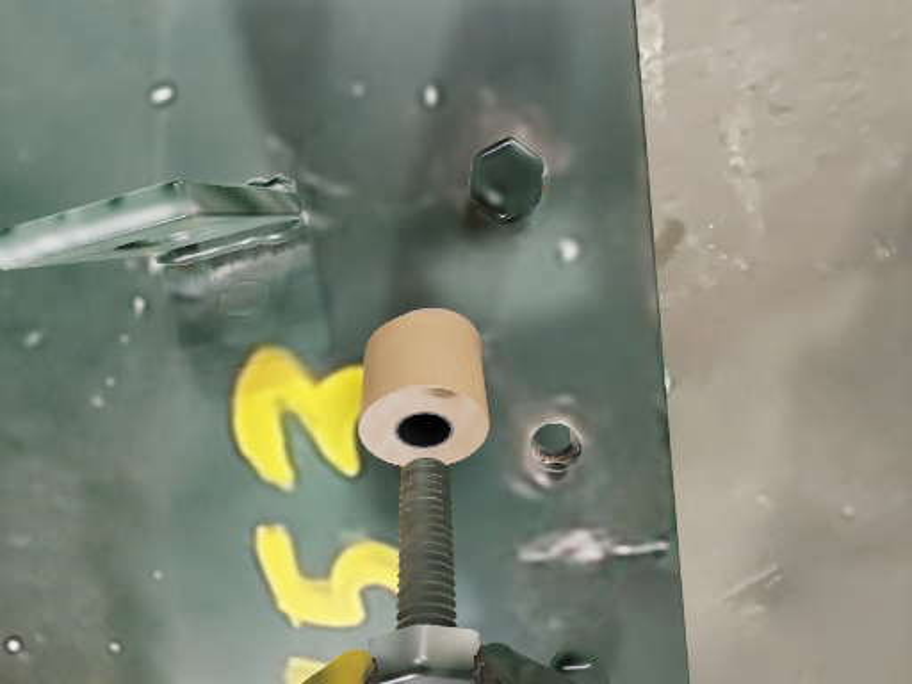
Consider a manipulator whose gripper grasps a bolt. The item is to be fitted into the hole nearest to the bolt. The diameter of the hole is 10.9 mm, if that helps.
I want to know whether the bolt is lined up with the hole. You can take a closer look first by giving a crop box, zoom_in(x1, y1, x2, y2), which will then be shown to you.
zoom_in(220, 340, 530, 650)
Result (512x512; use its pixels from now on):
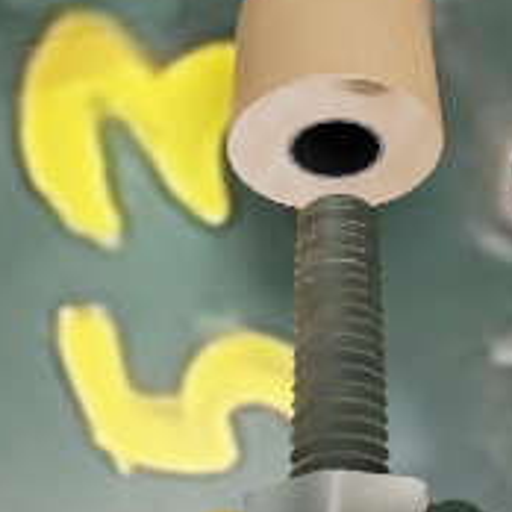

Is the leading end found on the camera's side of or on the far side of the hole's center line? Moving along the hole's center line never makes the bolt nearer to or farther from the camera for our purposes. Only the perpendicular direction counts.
Camera's side

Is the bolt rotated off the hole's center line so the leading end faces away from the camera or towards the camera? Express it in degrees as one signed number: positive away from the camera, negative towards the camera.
-1
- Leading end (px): [337, 213]
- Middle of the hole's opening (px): [335, 149]
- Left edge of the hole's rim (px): [291, 150]
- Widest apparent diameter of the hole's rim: 89 px
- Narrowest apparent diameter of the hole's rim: 55 px
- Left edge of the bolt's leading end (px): [296, 214]
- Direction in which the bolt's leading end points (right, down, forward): [-0.05, -0.69, 0.72]
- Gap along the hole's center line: 11.5 mm
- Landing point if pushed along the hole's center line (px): [336, 133]
